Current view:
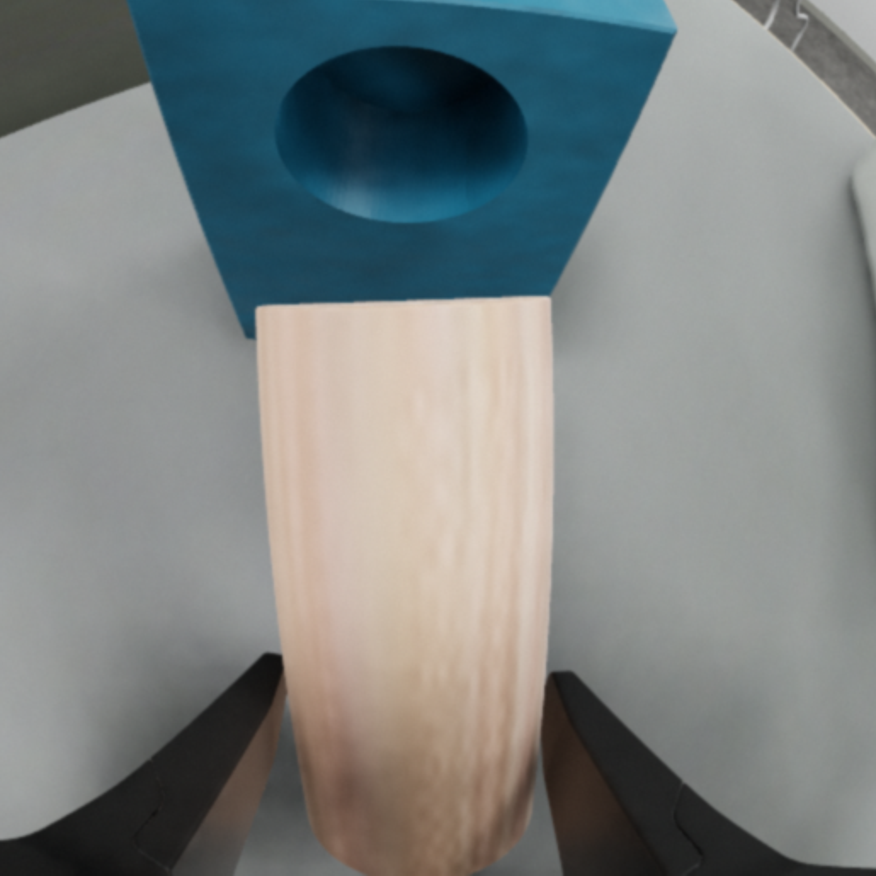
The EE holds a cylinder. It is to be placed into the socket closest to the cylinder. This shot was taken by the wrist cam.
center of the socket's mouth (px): (400,147)
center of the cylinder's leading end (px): (403,302)
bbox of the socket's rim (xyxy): [274, 46, 528, 222]
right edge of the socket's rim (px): (525,156)
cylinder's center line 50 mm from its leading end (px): (413,604)
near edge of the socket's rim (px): (405,46)
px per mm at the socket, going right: 5.7
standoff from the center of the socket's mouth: 30 mm
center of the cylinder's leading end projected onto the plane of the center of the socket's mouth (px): (410,153)
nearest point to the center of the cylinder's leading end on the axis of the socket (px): (390,297)
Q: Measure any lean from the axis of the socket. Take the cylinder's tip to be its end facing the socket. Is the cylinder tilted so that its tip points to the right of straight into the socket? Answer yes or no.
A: no
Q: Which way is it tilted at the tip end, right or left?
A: left
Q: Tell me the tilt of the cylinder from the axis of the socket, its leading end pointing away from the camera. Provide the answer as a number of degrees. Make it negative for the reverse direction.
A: -29
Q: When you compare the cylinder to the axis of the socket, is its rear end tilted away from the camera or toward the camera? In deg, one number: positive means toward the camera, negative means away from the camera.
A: -29
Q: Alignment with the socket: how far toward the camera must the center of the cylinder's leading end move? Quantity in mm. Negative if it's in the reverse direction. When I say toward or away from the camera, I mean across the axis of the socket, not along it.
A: 1
